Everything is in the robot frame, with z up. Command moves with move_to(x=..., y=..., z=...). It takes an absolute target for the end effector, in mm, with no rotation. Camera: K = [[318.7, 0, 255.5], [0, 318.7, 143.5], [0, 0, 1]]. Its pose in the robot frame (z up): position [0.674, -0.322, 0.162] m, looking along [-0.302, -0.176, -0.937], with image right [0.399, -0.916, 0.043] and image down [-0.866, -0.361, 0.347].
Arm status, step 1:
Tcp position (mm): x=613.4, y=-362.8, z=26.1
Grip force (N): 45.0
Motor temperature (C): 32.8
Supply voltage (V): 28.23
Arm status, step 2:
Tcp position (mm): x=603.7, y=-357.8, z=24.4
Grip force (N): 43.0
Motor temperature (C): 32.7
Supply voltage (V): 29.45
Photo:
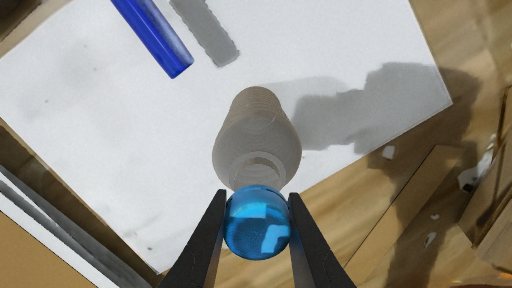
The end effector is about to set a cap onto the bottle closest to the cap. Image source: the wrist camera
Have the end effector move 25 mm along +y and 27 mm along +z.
move_to(x=603.7, y=-332.8, z=51.4)
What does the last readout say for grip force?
43.0 N
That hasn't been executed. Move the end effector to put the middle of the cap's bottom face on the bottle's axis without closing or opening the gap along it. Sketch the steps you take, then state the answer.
Now at x=603.7, y=-357.8, z=24.4
Move by x=3.0, y=-0.3, z=0.0
x: 603.7 + 3.0 = 606.7
y: -357.8 - 0.3 = -358.1
z: 24.4 + 0.0 = 24.4
So: move_to(x=606.7, y=-358.1, z=24.4)
